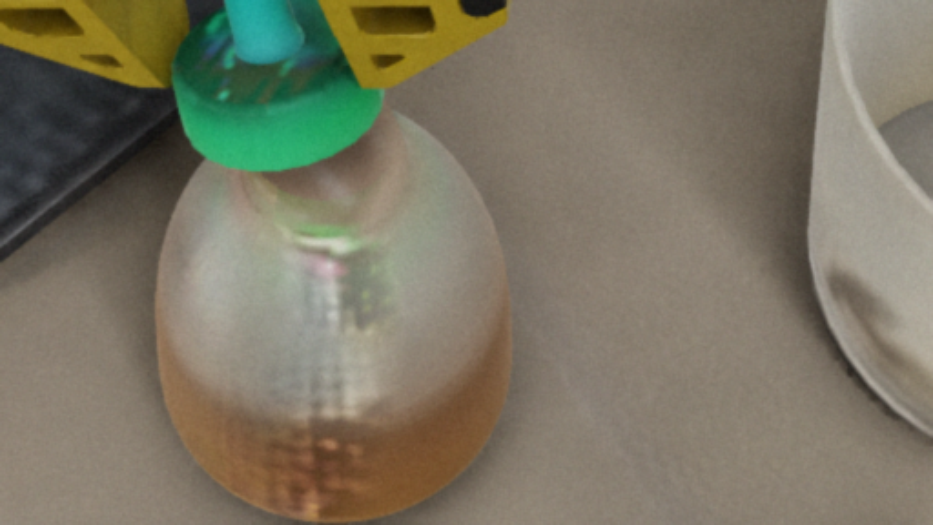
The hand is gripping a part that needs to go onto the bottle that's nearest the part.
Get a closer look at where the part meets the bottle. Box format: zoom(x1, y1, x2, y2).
zoom(30, 0, 470, 440)
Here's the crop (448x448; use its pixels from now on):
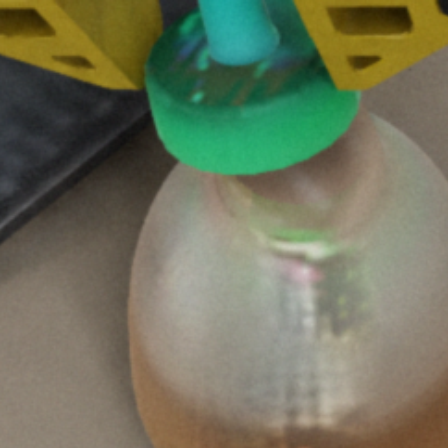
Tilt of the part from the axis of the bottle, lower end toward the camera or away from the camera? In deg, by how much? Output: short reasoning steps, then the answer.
If it were straight, the part would be seen about 34° from end-on
It's seen about 53° from end-on
Its rear end leans 53 - 34 = 19° away from the camera, so its lower end points toward the camera
Answer: 19 degrees toward
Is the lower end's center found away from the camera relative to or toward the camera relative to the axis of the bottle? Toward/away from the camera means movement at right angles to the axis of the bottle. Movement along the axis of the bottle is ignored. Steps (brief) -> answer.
Lower end at x=259, y=110, bottle at x=298, y=137
Gap along the axis ≈ 6.1 mm
Pushed straight on, it lands at x=262, y=132
Its miss has a component of 8.7 px away from the camera
Scale that way ≈ 5.37 px/mm
Offset = 8.7 / 5.37 = 1.6 mm
Answer: away
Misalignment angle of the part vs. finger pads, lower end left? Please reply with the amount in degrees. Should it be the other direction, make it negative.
0
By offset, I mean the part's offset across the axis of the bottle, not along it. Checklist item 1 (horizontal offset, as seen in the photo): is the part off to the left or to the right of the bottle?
Left
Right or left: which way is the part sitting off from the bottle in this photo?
left
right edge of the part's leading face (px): x=361, y=93
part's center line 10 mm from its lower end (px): x=247, y=59
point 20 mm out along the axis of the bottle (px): x=292, y=64
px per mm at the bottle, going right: 6.4
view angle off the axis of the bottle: 33 degrees
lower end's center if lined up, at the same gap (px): x=296, y=116
